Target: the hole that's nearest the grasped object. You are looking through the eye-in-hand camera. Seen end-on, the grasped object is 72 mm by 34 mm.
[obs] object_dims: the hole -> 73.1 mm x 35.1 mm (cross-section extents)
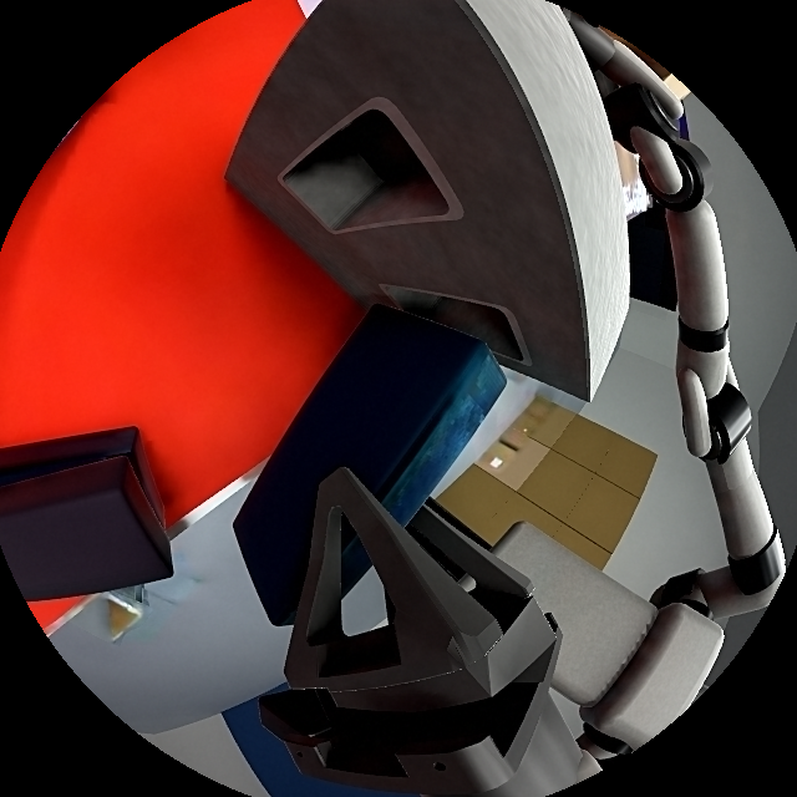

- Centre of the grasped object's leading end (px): [438, 335]
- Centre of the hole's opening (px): [449, 319]
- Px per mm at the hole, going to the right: 2.1
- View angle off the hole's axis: 68°

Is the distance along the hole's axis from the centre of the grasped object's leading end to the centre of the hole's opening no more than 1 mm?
No
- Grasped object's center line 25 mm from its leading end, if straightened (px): [407, 378]
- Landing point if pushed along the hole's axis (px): [449, 319]
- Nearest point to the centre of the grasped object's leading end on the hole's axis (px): [438, 334]

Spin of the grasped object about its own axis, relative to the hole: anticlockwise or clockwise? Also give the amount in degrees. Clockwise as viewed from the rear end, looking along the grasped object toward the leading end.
1° clockwise

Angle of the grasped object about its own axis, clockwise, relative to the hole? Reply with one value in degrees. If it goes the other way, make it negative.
1

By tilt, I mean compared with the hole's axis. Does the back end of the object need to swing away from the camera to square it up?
No
